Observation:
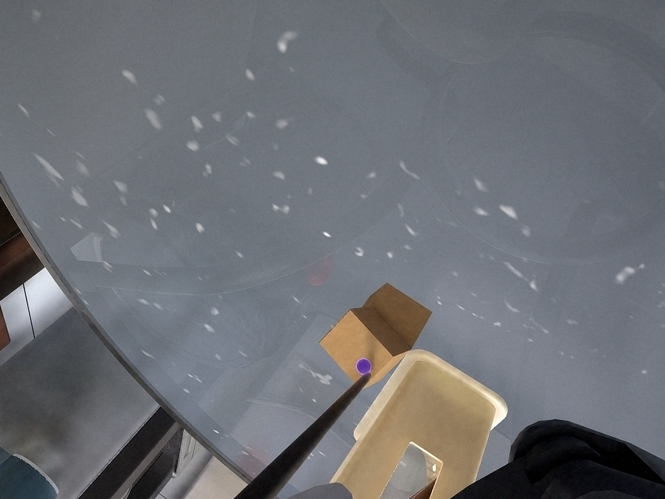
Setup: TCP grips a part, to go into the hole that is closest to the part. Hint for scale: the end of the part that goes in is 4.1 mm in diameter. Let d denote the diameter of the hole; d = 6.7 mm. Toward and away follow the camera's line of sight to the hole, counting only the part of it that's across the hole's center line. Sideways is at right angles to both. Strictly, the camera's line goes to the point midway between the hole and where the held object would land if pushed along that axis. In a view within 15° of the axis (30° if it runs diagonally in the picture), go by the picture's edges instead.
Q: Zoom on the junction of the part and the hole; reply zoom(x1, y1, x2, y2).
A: zoom(300, 330, 400, 430)
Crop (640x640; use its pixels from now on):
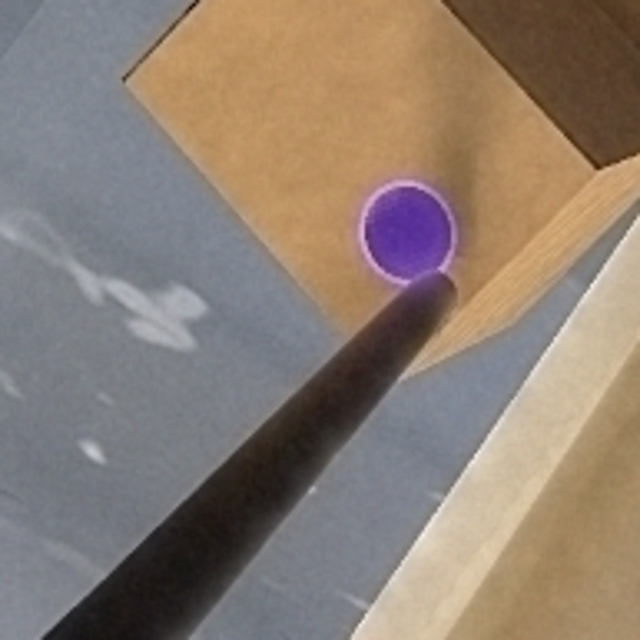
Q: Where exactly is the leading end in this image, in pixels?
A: [435, 292]
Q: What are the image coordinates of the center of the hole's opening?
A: [407, 233]
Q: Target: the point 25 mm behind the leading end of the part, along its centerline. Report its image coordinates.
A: [352, 383]
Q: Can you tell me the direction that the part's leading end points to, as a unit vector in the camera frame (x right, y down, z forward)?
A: [0.28, -0.03, 0.96]
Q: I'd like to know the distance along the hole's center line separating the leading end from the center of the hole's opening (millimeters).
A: 3
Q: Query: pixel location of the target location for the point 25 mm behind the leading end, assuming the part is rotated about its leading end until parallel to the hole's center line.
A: [309, 348]
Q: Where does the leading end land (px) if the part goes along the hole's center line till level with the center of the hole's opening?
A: [448, 286]
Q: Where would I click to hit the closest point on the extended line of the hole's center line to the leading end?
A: [394, 238]
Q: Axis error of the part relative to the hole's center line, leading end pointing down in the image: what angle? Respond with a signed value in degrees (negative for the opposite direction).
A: -7
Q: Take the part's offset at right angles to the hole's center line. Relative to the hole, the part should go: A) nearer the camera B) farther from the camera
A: B
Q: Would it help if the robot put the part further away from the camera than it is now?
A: Yes
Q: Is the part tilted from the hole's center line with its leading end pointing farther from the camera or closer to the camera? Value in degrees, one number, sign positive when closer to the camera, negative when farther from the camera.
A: -4
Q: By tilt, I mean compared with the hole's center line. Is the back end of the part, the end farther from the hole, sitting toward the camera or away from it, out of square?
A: Toward the camera
